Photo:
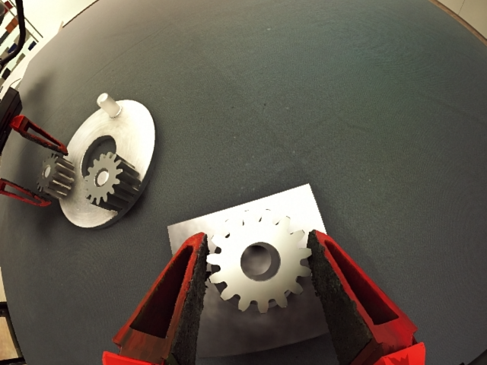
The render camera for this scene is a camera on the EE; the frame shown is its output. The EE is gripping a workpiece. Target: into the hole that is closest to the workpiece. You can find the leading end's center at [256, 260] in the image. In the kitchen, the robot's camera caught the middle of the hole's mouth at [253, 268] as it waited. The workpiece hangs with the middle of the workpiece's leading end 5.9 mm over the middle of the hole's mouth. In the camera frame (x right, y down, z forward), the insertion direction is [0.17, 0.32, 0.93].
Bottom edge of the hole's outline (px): [253, 310]
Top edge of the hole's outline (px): [253, 225]
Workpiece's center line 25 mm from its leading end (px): [260, 261]
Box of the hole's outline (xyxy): [211, 225, 297, 310]
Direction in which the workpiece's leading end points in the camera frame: [-0.02, 0.31, 0.95]
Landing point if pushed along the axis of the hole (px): [257, 259]
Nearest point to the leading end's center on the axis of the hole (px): [252, 269]
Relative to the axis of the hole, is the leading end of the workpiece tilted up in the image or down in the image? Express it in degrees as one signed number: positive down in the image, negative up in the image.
-0.8
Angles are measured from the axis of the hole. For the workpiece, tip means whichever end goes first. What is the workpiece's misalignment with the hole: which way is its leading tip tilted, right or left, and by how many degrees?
Left, 10.7 degrees
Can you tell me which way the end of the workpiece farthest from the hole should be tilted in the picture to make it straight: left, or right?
Left
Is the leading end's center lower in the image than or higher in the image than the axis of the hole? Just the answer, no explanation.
Higher
